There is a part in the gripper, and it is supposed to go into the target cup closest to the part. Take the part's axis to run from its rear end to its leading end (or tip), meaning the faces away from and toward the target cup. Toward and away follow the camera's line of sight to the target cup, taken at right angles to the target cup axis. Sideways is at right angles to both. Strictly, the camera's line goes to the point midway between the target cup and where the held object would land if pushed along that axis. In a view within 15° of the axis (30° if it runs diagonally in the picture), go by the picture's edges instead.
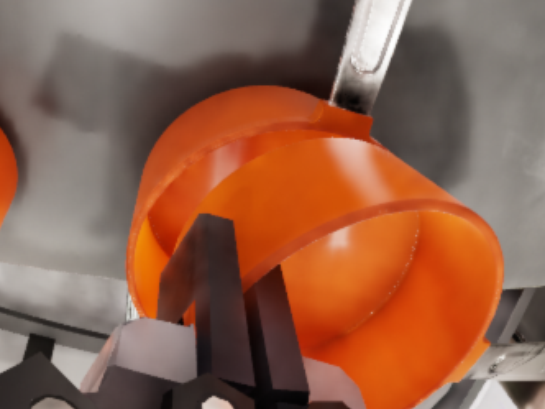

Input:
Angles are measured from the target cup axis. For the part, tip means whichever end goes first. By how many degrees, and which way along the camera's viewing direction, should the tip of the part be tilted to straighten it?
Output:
5° away from the camera

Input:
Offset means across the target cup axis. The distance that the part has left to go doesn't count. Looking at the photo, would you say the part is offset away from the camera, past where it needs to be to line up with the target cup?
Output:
No

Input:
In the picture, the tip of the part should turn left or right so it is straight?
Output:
right

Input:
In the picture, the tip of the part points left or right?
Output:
left

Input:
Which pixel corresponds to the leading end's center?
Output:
(305, 260)

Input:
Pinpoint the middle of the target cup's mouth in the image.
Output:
(285, 270)

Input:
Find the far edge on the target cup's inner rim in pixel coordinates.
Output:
(324, 359)

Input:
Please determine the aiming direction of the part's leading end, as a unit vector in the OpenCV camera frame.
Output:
[-0.27, -0.32, 0.91]

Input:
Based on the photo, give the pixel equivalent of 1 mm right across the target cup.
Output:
3.6

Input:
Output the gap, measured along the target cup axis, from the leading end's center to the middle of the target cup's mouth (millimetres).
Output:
9 mm

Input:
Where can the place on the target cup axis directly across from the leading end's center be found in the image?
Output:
(292, 290)

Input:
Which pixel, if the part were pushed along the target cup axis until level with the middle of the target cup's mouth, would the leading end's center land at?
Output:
(297, 241)
